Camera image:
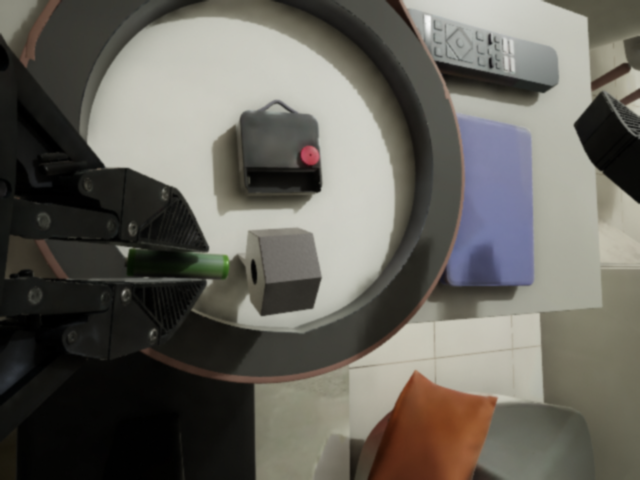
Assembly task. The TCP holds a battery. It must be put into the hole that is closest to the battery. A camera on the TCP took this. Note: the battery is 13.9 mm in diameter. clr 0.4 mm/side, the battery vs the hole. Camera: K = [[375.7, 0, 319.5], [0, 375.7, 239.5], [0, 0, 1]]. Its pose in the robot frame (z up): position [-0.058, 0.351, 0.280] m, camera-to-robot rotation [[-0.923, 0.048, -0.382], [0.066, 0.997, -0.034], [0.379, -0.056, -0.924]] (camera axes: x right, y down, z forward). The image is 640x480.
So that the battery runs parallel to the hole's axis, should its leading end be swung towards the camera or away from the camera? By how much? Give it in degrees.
4° towards
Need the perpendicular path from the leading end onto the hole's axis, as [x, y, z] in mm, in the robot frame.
[-0.1, 4.0, -0.1]
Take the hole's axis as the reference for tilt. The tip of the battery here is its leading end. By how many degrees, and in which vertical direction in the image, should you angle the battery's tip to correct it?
8° up
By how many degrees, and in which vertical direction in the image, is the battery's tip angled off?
8° down
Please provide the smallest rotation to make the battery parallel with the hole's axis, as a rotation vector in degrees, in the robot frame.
[0, 4, 9]
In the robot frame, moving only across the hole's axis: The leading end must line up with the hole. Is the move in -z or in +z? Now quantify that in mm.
Can't tell exactly from this view: somewhere between 8 mm -z and 4 mm +z. I'd look again from closer, or from another side.
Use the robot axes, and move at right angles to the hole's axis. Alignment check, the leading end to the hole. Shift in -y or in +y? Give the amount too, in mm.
4 mm +y
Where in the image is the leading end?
[227, 267]
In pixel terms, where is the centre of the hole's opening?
[253, 271]
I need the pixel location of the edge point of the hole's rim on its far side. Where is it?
[251, 272]
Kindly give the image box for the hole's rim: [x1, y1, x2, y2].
[251, 258, 257, 284]
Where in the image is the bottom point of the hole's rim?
[255, 284]
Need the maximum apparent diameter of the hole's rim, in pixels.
26
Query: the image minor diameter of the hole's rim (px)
6
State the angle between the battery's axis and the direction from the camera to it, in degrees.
78
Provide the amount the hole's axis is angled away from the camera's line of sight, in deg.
78
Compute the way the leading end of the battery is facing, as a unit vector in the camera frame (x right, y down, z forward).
[0.90, 0.09, 0.44]
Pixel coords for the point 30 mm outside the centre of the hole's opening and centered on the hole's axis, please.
[198, 277]
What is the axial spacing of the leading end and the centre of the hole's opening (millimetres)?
15
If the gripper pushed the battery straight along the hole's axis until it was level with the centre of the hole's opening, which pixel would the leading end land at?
[253, 264]
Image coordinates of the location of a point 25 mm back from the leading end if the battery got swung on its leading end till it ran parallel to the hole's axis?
[178, 271]
